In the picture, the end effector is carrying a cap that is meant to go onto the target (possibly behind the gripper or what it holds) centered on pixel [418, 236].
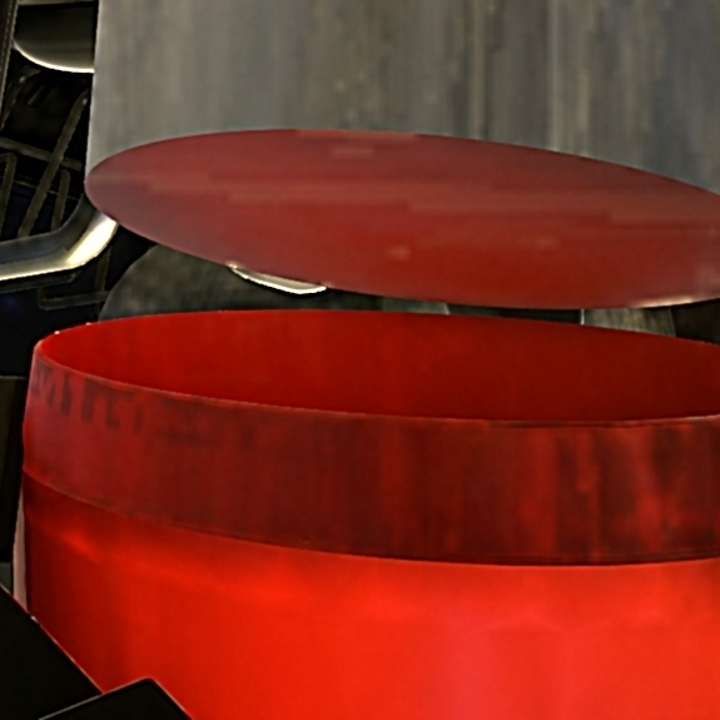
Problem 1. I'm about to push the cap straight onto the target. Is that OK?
No. Tilt the cap's tail end 4° left and 17° toward the camera, pivoting on its leading end. Then guide it straight on.
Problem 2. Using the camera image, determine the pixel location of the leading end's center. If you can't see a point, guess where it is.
(407, 351)
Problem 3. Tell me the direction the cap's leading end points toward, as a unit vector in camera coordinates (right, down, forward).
[0.02, -1.00, 0.04]
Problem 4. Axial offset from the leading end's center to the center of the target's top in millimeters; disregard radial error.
11 mm
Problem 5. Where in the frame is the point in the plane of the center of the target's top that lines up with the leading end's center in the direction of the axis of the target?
(417, 237)
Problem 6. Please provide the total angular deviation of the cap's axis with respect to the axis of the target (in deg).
18°
